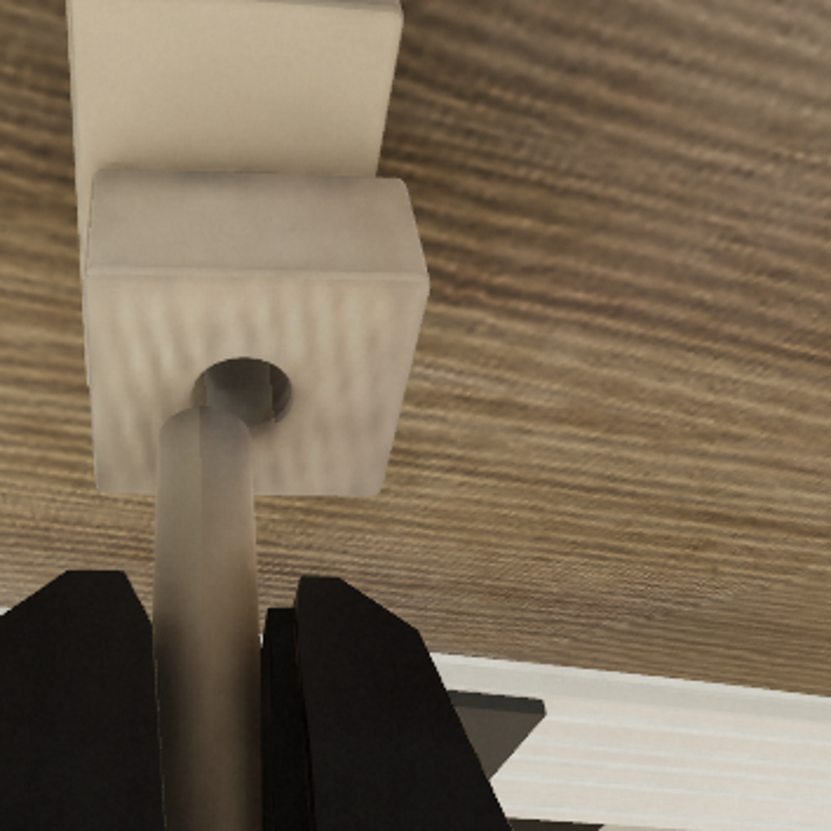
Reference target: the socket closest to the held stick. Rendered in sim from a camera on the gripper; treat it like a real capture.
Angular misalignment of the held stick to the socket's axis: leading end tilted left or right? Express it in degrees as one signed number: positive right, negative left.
0

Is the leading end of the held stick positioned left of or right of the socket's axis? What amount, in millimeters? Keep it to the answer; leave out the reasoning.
3.9 mm left

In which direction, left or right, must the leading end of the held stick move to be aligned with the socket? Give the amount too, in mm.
3.9 mm right

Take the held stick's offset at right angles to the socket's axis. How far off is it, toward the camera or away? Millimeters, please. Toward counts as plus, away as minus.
-4.9 mm

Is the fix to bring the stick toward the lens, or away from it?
Toward the lens, 4.9 mm.

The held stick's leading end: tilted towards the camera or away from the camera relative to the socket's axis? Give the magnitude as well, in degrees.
1 deg towards

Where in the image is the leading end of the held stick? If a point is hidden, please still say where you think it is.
(204,437)

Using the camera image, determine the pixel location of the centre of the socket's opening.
(242,398)

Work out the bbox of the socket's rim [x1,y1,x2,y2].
[192, 361, 292, 434]

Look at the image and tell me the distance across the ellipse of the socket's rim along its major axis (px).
100

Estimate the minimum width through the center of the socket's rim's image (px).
73

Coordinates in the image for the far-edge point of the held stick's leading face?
(206,469)

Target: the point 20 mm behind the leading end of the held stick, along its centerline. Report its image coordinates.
(205,602)

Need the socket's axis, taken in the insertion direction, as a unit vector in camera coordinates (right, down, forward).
[-0.06, -0.75, 0.65]

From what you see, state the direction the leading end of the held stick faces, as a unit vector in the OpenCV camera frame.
[-0.06, -0.76, 0.65]

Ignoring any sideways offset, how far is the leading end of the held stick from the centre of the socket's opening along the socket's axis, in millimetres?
0.3 mm

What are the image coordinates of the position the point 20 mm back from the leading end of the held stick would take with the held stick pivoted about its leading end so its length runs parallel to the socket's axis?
(207,601)

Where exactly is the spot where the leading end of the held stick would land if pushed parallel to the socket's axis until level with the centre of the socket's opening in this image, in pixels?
(204,435)
